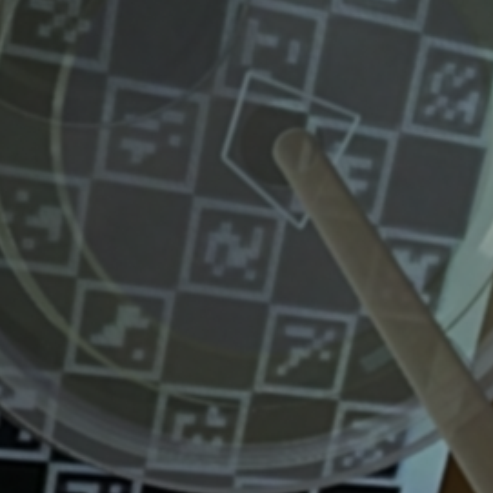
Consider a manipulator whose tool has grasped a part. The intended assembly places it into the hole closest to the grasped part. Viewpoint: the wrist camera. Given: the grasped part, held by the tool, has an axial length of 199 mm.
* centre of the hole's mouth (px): [294, 150]
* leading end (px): [296, 150]
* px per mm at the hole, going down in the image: 7.8
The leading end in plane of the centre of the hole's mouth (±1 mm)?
yes
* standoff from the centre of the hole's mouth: 0.7 mm
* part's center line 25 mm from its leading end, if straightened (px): [359, 209]
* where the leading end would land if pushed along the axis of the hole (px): [294, 149]
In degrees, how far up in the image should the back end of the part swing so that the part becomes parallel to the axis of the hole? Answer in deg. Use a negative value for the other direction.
+5
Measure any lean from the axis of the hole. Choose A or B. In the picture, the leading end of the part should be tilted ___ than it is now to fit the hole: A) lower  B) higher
A
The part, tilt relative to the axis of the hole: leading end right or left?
right
